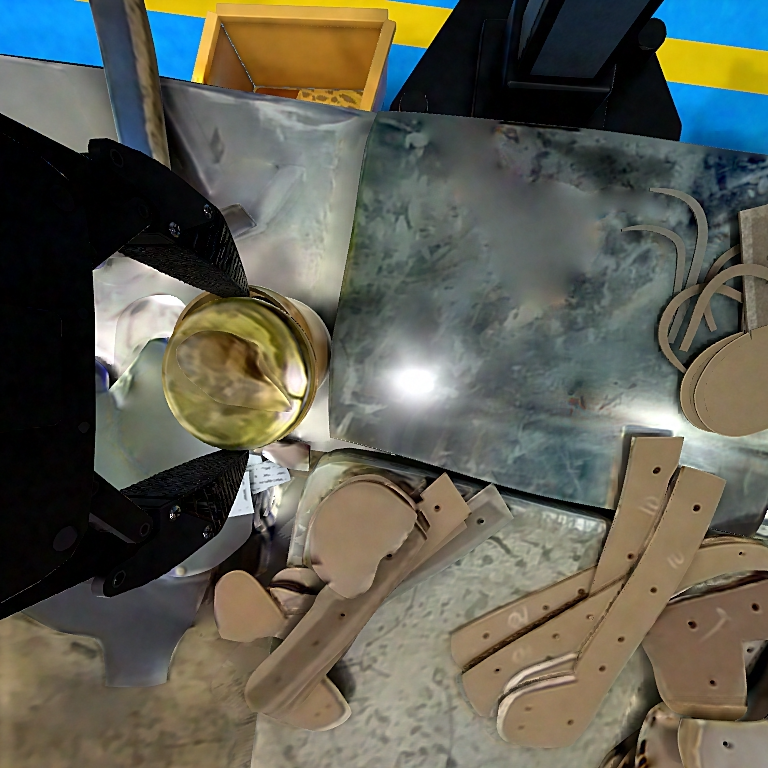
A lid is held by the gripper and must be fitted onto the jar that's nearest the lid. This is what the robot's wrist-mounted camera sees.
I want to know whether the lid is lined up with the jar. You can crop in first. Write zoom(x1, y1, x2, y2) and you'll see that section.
zoom(60, 220, 370, 530)
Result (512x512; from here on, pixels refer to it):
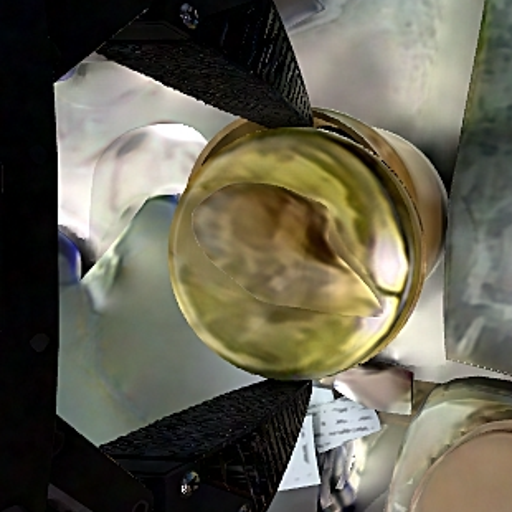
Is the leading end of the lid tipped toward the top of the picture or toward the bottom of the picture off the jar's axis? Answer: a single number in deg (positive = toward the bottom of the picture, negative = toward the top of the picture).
5.9
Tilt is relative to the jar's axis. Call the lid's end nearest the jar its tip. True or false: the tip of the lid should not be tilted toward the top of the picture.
False
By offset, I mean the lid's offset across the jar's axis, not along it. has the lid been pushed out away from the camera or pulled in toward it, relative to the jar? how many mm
pulled in toward the camera, 8 mm
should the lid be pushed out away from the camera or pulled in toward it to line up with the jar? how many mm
pushed out away from the camera, 8 mm
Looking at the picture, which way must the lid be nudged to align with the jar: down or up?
Up
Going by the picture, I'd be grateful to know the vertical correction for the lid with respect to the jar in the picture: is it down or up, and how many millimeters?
Up, 13 mm
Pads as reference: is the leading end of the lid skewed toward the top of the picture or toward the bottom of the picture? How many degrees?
Down, 0.4 deg
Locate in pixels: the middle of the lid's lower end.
(305, 254)
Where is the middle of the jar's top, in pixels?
(290, 219)
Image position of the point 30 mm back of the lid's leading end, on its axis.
(255, 253)
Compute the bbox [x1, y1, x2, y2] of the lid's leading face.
[186, 131, 426, 377]
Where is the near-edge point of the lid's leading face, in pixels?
(426, 242)
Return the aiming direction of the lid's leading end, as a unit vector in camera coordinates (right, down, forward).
[0.05, -0.01, 1.00]
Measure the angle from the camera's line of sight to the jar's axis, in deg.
27.3 deg
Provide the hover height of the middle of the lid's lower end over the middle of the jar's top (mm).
8 mm
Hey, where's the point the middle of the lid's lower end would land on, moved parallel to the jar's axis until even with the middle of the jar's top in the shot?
(316, 252)
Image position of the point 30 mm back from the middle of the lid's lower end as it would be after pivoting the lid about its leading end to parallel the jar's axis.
(255, 263)
